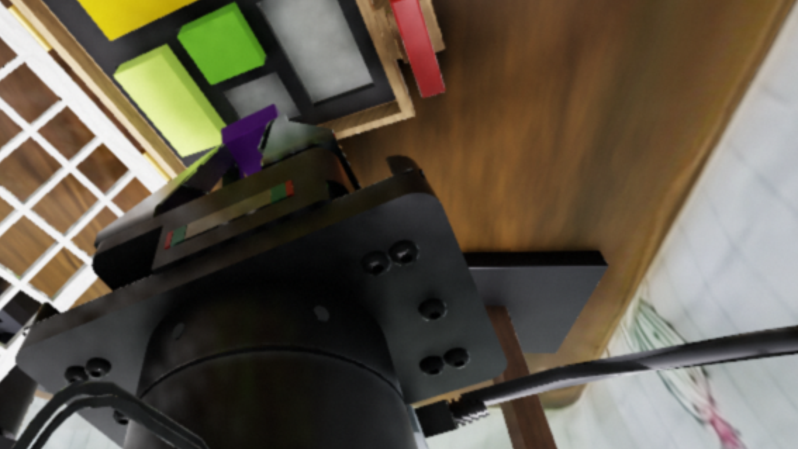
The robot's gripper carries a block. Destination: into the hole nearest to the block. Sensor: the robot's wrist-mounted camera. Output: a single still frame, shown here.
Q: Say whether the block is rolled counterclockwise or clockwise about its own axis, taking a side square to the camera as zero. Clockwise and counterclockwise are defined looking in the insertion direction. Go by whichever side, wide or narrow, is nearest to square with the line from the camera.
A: Counterclockwise
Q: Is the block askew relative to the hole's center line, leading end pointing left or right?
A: Left
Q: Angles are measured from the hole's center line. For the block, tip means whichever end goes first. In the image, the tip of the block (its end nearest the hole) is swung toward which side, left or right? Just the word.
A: left
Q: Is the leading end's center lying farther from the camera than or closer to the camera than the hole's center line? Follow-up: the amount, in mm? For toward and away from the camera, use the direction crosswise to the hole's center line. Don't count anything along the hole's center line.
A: Farther, 6.3 mm
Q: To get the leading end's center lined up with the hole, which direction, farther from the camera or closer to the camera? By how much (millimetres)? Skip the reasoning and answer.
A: Closer, 6.3 mm
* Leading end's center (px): (260, 135)
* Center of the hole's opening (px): (262, 106)
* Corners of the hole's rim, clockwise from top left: (219, 93), (276, 71), (303, 118), (249, 136)
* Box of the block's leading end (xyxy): [220, 102, 299, 165]
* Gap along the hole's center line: 13.7 mm
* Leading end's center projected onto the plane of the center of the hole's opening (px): (263, 116)
